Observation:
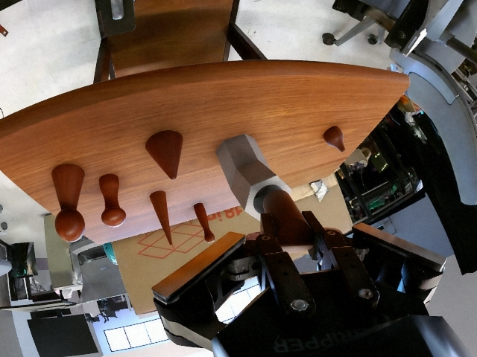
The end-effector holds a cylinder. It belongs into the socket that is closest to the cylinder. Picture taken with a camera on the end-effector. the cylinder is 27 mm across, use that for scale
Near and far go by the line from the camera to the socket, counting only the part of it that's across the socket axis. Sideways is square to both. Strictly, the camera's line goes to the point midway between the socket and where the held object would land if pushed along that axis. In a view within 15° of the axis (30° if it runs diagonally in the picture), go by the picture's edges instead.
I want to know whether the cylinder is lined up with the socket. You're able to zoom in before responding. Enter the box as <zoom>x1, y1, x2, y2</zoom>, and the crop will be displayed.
<zoom>220, 160, 360, 300</zoom>
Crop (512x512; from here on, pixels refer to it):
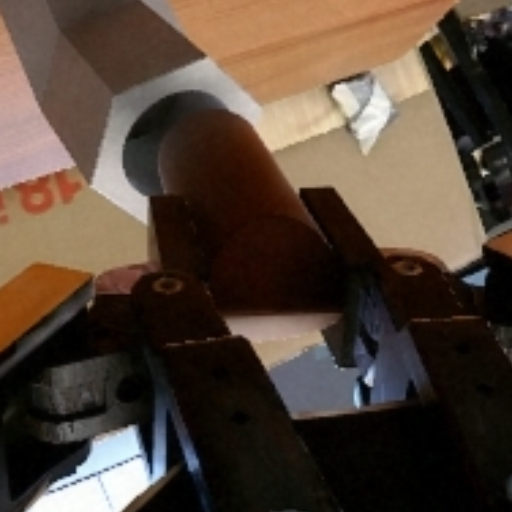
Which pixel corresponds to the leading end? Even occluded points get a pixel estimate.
(210, 158)
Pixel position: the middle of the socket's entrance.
(179, 146)
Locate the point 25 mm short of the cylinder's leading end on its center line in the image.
(227, 198)
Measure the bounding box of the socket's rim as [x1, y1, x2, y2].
[122, 90, 234, 199]
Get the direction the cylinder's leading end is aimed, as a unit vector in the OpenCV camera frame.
[0.01, -0.25, 0.97]
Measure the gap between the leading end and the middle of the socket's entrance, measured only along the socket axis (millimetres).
11.5
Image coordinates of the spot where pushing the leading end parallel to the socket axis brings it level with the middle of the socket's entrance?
(190, 137)
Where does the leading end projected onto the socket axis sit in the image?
(198, 168)
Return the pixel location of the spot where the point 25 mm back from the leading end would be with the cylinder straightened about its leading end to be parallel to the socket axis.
(259, 211)
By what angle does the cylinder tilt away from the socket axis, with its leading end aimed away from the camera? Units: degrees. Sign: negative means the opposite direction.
19.7
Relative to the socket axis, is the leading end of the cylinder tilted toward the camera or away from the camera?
away
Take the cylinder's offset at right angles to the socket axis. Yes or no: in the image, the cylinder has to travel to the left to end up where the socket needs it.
Yes
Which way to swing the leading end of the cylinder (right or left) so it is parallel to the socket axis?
left
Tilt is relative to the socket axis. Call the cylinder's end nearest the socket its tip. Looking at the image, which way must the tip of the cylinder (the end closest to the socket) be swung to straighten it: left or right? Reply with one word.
left
